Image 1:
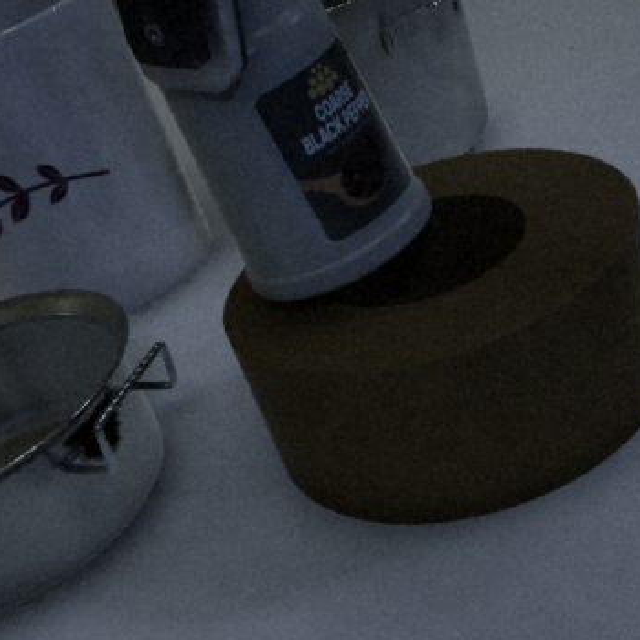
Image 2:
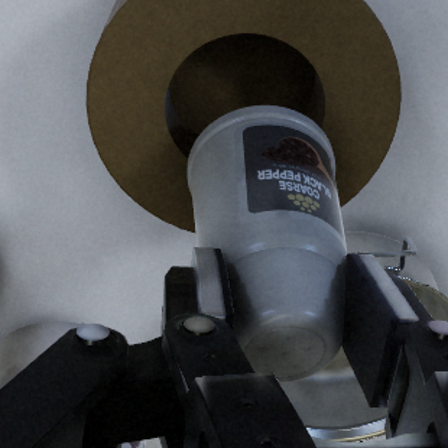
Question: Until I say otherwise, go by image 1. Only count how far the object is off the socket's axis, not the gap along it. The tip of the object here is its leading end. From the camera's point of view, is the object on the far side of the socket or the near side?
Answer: The far side
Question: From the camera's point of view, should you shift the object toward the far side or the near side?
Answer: The near side
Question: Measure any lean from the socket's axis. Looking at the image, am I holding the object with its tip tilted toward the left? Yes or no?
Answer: No
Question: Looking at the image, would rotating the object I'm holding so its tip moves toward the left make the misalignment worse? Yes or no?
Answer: No
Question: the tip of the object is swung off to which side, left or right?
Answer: right
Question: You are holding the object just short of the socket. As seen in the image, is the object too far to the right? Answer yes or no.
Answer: No
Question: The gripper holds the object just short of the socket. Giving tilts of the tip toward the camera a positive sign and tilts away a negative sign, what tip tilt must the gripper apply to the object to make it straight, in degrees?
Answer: -2°
